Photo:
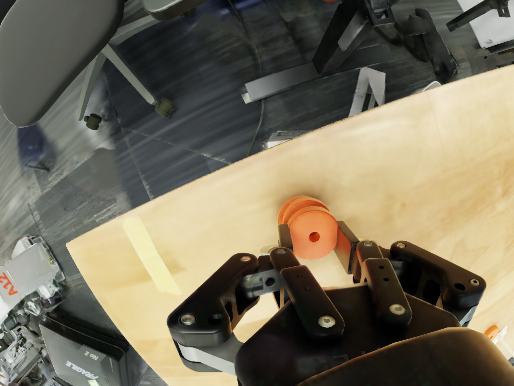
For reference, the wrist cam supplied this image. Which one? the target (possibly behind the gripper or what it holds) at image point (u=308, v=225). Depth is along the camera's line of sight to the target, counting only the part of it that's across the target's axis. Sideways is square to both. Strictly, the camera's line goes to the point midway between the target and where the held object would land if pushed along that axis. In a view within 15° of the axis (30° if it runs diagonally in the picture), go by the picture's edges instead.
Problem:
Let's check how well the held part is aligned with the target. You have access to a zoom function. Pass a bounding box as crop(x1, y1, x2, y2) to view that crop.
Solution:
crop(260, 180, 360, 280)
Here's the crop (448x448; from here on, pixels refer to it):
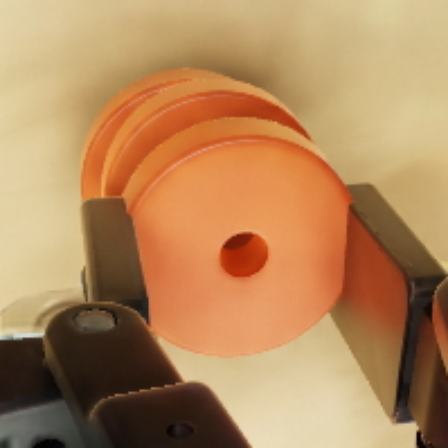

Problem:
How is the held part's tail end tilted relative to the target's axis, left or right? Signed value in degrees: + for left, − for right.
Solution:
-1

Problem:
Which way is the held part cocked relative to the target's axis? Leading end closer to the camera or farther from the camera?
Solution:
closer

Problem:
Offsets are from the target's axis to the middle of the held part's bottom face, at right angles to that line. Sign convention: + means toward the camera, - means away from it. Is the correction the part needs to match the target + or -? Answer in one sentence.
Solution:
The correction is +.

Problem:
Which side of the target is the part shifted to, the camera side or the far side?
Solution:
The far side, 2.2 mm.
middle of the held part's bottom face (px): (230, 225)
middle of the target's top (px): (217, 202)
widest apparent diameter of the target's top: 227 px
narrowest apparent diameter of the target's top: 209 px
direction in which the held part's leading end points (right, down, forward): [0.03, -0.26, 0.96]
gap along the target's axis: 6.1 mm
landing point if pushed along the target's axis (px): (224, 212)
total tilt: 3°
